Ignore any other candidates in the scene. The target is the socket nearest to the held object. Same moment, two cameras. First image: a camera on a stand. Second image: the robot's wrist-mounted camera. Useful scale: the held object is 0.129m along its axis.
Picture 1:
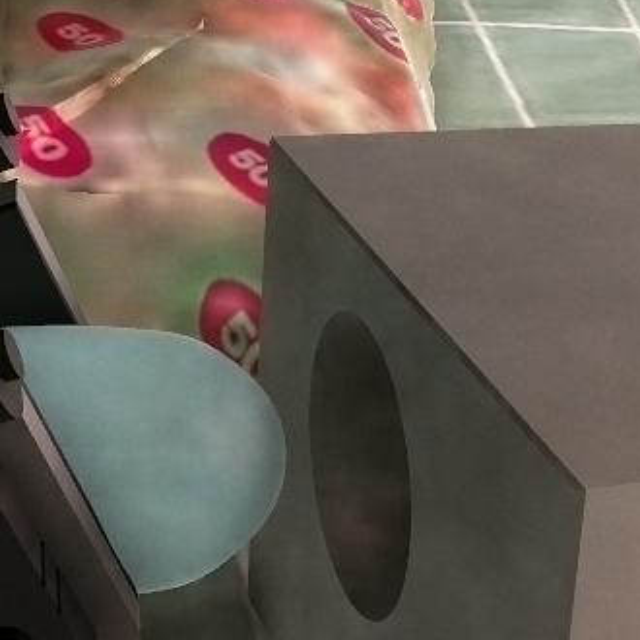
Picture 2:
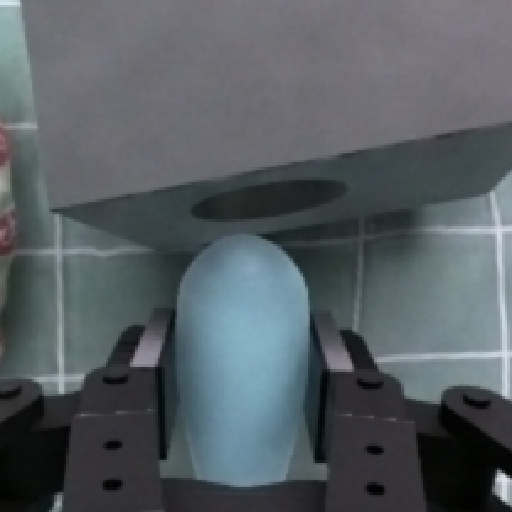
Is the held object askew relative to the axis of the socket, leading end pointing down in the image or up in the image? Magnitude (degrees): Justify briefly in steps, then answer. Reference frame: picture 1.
Leading end at (284, 455)
20 mm back along its center line: (107, 460)
If it were straight, that would be at (110, 475)
The difference has a component of 15.9 px up in the image
At about 8.82 px/mm, that's 15.9 / 8.82 = 1.8 mm
Its rear end leans asin(1.8 / 20) = 5° that way, so its leading end points down in the image
Answer: Down, 5°
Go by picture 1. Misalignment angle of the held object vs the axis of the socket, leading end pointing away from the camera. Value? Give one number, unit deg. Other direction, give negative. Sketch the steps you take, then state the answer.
Leading end at (284, 455)
20 mm back along its center line: (107, 460)
If it were straight, that would be at (110, 475)
The difference has a component of 4.1 px away from the camera
At about 1.76 px/mm, that's 4.1 / 1.76 = 2.3 mm
Its rear end leans asin(2.3 / 20) = 7° that way, so its leading end points toward the camera
Answer: -7
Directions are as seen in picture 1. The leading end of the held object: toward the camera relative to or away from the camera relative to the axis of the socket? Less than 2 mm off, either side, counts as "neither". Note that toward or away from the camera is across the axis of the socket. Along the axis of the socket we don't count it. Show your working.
Picture 1: leading end at (284, 455), socket at (356, 465)
Picture 2: leading end at (243, 235), socket at (268, 202)
Let g be the gap along the axis, d the offset away from picture 1's camera, and s the offset downward in picture 1
s ≈ -2.2 mm
In picture 1 it looks 8.2 mm out along the axis: 0.95 g + 0.3 d = 8.2
In picture 2 it looks -7.1 mm across the axis (right is positive): -0.82 d + 0.57 s = -7.1
Solving: g = 6.4 mm, d = 7.1 mm
Answer: Away
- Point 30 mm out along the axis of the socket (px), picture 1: (90, 498)
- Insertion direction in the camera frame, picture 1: [0.87, -0.06, 0.49]
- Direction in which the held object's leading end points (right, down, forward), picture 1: [0.93, 0.02, 0.38]
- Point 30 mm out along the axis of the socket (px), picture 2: (287, 330)
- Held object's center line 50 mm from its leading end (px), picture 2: (241, 446)
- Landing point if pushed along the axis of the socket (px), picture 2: (239, 208)
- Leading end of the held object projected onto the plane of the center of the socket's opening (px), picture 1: (336, 449)
